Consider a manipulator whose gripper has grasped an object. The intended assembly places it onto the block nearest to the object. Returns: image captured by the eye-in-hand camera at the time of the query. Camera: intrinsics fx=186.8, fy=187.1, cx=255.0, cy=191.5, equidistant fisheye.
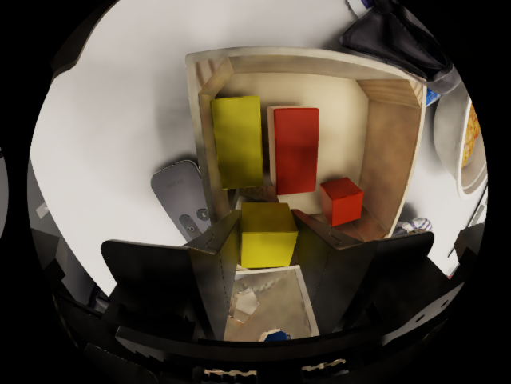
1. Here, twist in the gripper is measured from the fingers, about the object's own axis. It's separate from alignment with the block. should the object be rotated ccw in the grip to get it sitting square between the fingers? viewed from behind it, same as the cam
yes
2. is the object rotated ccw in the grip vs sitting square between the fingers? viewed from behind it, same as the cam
no
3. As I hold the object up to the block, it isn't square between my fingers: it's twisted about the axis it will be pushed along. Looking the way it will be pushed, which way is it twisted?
Clockwise
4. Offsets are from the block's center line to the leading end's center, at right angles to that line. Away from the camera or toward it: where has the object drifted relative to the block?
Toward it
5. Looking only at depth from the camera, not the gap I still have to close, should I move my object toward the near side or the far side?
Toward the far side.
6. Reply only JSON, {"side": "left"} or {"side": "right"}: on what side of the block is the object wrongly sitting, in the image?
{"side": "right"}
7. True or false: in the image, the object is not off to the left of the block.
True
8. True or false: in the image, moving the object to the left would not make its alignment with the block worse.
True
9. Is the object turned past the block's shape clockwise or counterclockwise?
counterclockwise
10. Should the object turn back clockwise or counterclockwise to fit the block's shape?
clockwise
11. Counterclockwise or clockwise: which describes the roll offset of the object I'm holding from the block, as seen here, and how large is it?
Counterclockwise, 12.8°.
